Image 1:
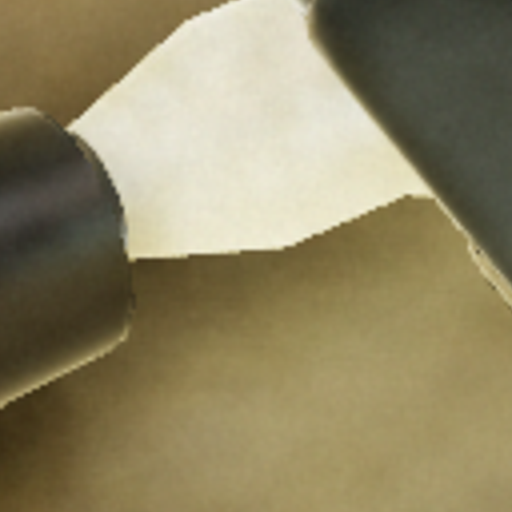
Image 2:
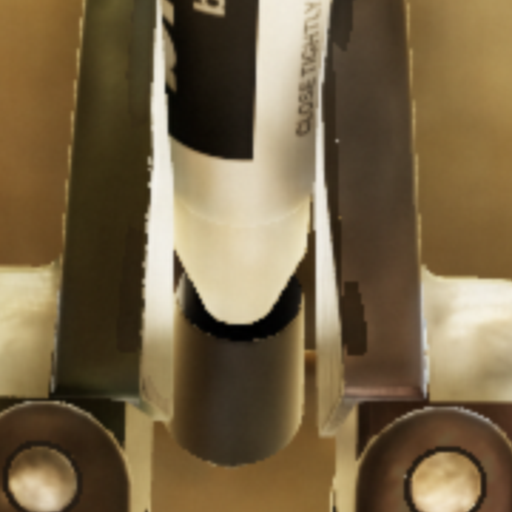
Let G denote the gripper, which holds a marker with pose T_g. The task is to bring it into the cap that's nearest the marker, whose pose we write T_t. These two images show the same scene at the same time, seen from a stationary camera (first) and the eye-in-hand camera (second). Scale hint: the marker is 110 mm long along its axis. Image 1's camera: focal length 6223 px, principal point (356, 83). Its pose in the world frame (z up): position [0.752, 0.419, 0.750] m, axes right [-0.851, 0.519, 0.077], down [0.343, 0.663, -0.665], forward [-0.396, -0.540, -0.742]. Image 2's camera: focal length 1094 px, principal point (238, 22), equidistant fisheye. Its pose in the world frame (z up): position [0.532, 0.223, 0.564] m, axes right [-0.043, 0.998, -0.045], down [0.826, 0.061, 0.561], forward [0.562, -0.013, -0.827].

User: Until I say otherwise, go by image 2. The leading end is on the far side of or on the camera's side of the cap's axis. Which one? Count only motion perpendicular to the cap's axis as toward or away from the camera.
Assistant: camera's side
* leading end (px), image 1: (91, 195)
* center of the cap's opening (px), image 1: (65, 228)
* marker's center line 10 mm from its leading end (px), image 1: (239, 132)
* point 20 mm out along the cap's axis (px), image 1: (361, 109)
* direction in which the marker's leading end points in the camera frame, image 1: [-0.84, 0.36, -0.41]
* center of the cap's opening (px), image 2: (239, 295)
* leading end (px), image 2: (238, 297)
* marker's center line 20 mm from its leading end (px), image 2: (242, 168)
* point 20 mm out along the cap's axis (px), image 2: (247, 167)
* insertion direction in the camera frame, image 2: [-0.04, 0.83, 0.56]
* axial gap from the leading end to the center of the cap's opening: 1.7 mm
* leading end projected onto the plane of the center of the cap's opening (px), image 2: (238, 307)
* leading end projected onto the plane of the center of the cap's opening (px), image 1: (65, 206)
